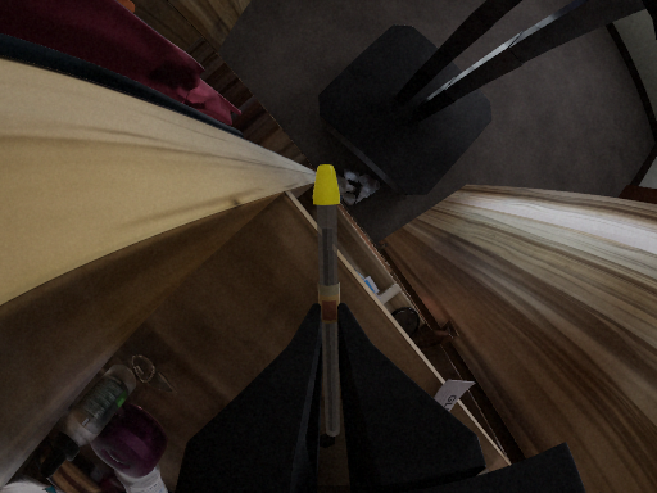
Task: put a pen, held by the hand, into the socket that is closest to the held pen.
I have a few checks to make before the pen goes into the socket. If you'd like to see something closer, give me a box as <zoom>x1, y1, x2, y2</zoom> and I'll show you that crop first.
<zoom>300, 360, 430, 490</zoom>
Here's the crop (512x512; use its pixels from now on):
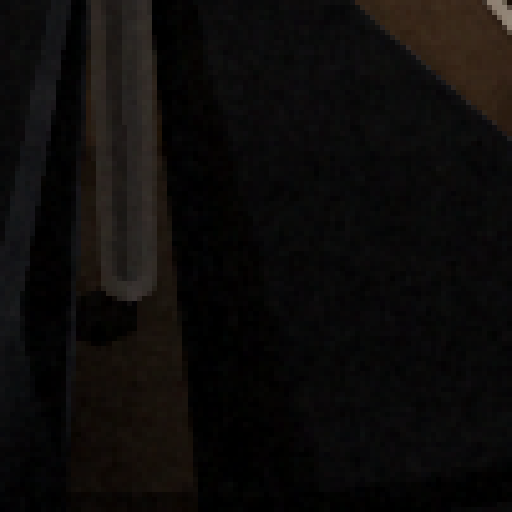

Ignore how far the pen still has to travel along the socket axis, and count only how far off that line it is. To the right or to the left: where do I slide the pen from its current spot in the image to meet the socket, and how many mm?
To the left, 4.0 mm

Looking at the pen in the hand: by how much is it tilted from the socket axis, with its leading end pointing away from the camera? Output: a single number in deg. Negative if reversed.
0

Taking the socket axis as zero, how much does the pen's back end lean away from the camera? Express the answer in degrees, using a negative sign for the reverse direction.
0

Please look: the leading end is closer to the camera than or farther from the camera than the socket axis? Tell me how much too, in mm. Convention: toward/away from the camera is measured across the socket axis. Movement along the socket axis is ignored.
Farther, 4.5 mm

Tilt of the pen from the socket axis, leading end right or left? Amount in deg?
Left, 1 degree
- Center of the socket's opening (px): (99, 317)
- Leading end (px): (128, 285)
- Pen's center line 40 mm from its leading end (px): (122, 63)
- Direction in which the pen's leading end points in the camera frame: [0.03, 0.97, 0.24]
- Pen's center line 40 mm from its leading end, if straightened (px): (116, 64)
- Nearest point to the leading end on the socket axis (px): (99, 312)
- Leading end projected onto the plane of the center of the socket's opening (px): (129, 290)
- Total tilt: 1 degree
